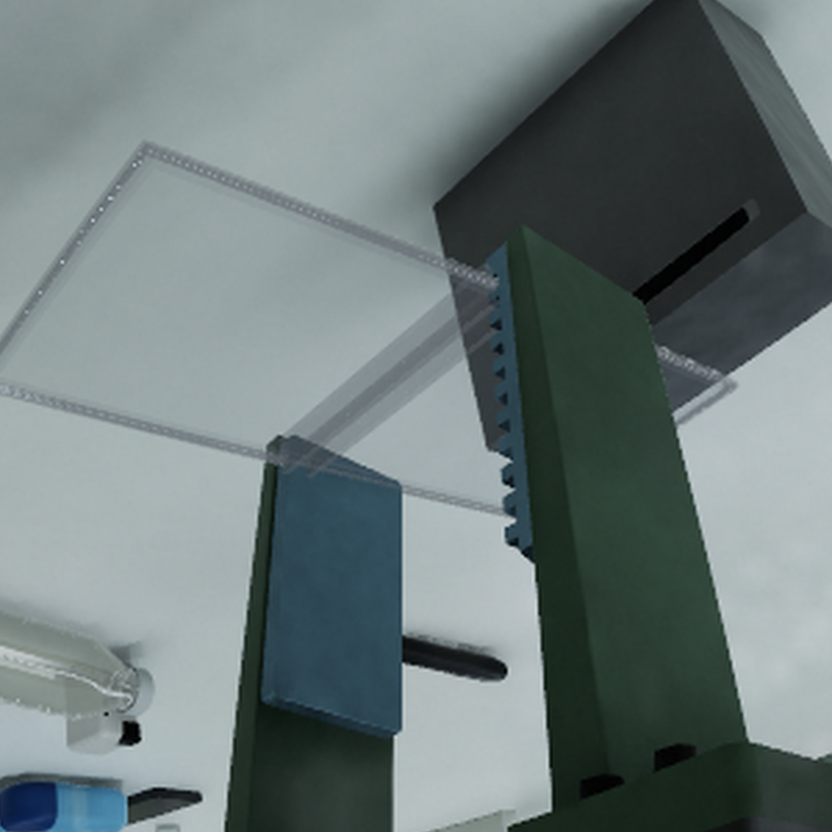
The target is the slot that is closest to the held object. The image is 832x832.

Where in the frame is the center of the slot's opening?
(643, 295)
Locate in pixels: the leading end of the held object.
(627, 458)
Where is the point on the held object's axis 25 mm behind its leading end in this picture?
(529, 431)
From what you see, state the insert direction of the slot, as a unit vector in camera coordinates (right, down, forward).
[0.77, 0.27, 0.58]
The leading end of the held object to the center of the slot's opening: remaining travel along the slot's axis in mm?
6.2 mm
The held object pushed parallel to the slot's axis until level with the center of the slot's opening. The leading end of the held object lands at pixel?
(649, 464)
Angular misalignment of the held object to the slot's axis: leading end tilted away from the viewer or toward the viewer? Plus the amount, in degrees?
1.5° away
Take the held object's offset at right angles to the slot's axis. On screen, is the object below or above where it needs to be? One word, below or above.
below
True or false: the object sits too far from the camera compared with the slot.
False
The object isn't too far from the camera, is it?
No, it isn't.
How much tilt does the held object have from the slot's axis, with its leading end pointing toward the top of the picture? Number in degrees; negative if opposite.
0.5
